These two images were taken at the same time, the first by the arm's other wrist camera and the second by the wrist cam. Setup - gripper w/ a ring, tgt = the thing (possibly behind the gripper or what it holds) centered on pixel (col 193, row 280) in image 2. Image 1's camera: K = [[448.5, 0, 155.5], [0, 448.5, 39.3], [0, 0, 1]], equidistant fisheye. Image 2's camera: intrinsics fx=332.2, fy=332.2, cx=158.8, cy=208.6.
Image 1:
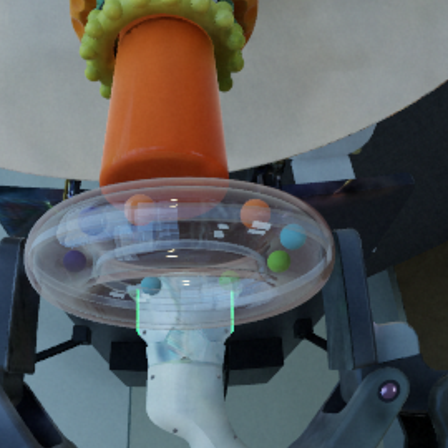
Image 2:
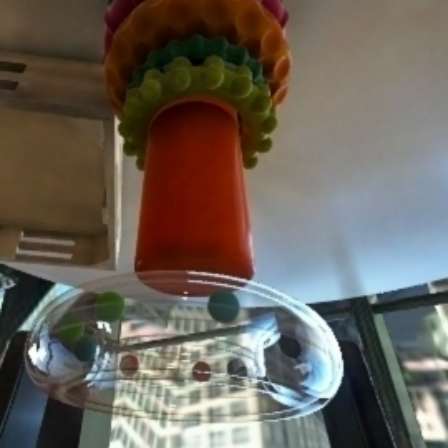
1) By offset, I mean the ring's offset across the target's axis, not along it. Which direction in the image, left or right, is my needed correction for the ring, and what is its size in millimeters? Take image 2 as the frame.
Right, 4.6 mm
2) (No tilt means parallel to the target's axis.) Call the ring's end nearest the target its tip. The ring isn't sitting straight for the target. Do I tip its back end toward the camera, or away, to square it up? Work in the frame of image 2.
Away
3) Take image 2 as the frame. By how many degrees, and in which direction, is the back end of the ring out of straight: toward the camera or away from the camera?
5°, toward the camera
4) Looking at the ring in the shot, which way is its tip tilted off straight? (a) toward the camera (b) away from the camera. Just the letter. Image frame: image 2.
b
